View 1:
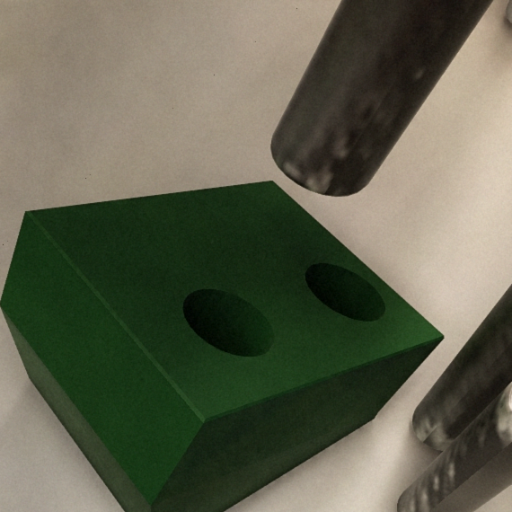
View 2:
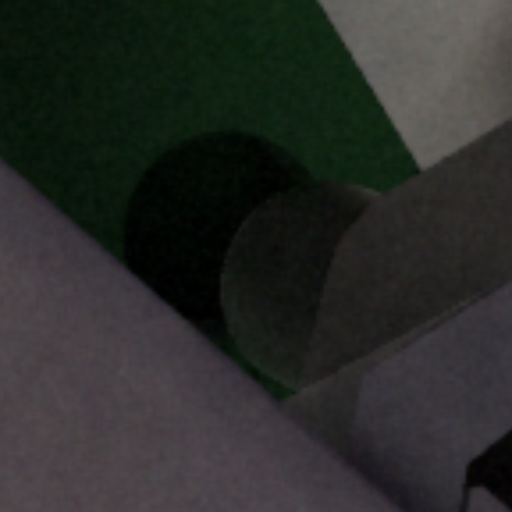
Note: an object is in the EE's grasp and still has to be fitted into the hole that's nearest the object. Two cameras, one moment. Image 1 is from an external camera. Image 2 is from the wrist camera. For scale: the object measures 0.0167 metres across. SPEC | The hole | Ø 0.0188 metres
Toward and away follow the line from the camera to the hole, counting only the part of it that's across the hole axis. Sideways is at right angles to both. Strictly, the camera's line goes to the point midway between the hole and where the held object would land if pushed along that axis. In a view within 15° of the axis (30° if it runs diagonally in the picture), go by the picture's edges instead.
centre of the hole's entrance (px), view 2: (226, 234)
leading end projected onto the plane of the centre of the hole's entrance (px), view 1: (226, 320)
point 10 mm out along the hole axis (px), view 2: (251, 245)

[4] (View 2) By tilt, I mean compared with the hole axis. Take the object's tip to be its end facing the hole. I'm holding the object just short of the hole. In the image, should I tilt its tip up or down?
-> Down

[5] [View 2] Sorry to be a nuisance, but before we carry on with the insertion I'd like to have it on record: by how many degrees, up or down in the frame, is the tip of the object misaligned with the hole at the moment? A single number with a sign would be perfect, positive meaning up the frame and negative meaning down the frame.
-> +4.7°
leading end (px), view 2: (315, 281)
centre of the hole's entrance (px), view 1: (228, 321)
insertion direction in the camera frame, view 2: [-0.34, -0.13, 0.93]
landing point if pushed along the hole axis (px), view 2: (223, 239)
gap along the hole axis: 33.2 mm
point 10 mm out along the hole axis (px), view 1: (253, 280)
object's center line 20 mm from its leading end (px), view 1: (390, 39)
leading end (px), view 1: (318, 162)

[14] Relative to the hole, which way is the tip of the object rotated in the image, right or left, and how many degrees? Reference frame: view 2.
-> Left, 9.4 degrees

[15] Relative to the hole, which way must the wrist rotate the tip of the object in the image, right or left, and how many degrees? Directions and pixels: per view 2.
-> Right, 9.4 degrees

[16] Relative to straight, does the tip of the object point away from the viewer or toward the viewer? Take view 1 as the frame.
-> away

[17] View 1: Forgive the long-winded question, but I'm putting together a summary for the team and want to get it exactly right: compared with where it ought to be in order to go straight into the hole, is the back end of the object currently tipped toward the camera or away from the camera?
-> Toward
